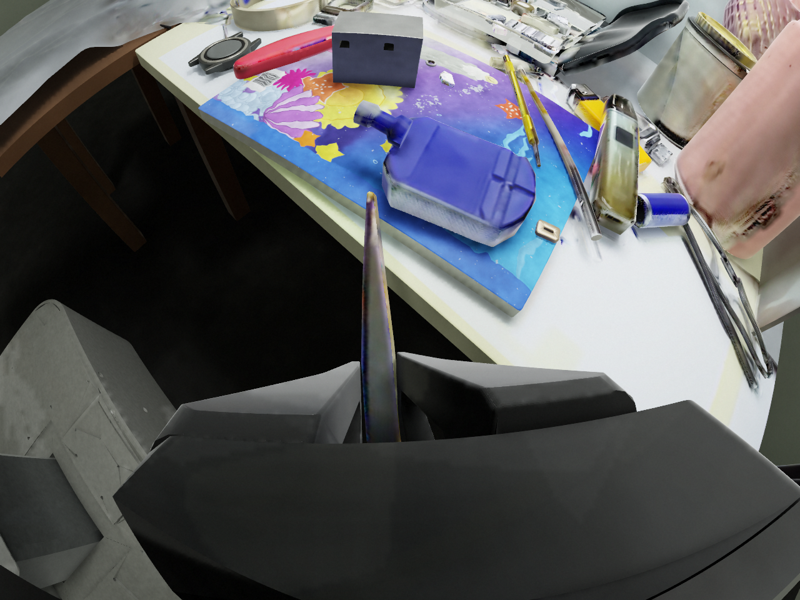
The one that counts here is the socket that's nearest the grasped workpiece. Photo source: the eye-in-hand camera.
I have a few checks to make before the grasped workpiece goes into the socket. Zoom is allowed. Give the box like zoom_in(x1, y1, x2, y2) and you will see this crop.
zoom_in(200, 10, 520, 330)
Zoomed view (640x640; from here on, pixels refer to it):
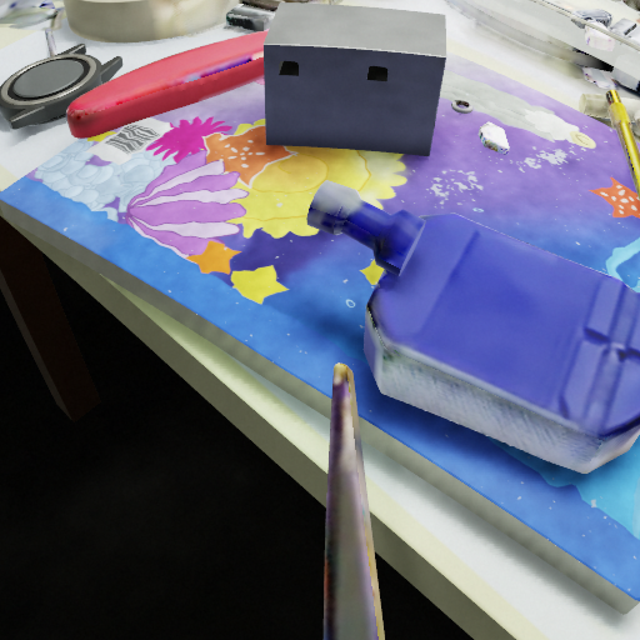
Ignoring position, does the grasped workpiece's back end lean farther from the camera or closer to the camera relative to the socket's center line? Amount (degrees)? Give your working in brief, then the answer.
If it were straight, the grasped workpiece would be seen about 52° from end-on
It's seen about 66° from end-on
Its back end leans 66 - 52 = 14° farther from the camera, so its leading end points closer to the camera
Final answer: farther, 14°
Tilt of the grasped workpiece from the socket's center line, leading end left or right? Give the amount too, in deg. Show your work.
Leading end at x=342, y=364
30 mm back along its center line: x=350, y=539
If it were straight, that would be at x=327, y=524
The difference has a component of 24.9 px right
At about 6.54 px/mm, that's 24.9 / 6.54 = 3.8 mm
Its back end leans asin(3.8 / 30) = 7° that way, so its leading end points left
Final answer: left, 7°
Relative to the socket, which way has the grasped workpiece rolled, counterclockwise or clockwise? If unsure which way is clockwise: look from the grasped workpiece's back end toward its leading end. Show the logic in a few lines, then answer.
Across its leading end, its midline runs from x=334, y=366 to x=349, y=363
Matched to the socket, that would run from x=334, y=364 to x=349, y=364
So it's rolled about 22° counterclockwise
Final answer: counterclockwise
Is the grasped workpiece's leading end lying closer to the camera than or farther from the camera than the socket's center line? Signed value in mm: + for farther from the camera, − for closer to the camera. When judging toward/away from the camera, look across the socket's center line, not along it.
-6.8
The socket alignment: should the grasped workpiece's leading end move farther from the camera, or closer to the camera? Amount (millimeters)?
farther, 6.8 mm
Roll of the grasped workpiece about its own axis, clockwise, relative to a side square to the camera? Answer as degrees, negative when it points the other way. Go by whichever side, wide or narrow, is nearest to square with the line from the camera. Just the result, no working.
-19
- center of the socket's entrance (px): x=377, y=73
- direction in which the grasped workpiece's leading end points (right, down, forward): [-0.06, -0.99, 0.13]
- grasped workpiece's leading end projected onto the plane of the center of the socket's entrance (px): x=377, y=52
